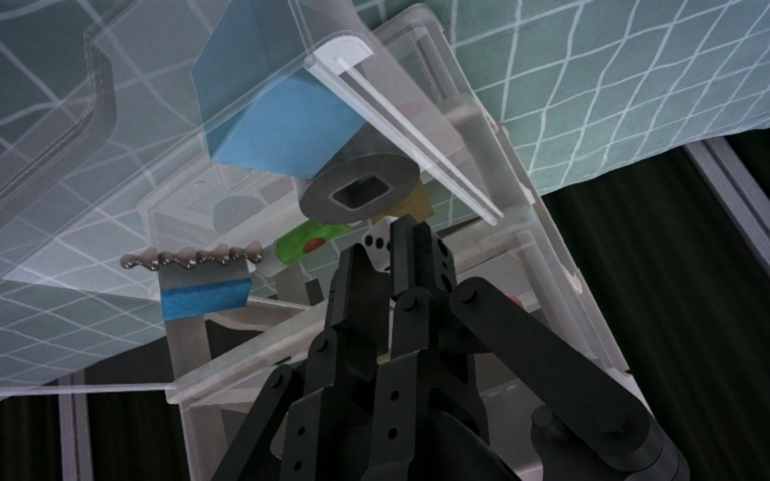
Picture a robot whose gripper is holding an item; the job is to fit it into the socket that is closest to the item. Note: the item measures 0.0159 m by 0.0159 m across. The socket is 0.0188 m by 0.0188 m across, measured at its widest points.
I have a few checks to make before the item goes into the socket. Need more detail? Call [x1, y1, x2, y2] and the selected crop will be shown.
[290, 140, 440, 290]
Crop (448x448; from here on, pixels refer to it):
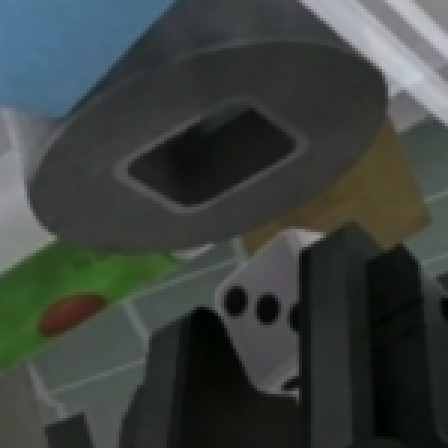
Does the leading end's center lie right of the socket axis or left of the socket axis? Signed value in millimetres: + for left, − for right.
-4
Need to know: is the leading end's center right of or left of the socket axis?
right
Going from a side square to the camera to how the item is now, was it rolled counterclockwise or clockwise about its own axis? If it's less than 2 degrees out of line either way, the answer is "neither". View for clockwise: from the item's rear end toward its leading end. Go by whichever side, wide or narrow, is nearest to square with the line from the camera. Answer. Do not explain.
counterclockwise
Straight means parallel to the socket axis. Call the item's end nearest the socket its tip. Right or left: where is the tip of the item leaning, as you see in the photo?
left
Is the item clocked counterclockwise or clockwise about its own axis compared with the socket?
counterclockwise
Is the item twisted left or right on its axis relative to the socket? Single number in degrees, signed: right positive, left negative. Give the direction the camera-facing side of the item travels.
-15
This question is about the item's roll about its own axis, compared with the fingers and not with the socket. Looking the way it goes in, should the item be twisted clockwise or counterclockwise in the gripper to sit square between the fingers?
It should be twisted clockwise in the gripper.
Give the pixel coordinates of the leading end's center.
[282, 262]
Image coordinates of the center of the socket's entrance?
[213, 158]
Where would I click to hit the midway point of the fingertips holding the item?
[299, 359]
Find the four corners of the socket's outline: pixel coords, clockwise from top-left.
[117, 169], [239, 98], [304, 147], [190, 211]
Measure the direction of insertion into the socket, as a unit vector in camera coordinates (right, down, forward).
[-0.31, -0.87, 0.39]
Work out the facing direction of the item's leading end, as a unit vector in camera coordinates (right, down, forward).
[-0.40, -0.82, 0.42]
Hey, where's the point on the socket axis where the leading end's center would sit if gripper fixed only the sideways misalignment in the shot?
[253, 274]
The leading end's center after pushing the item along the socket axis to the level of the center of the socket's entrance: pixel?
[241, 146]
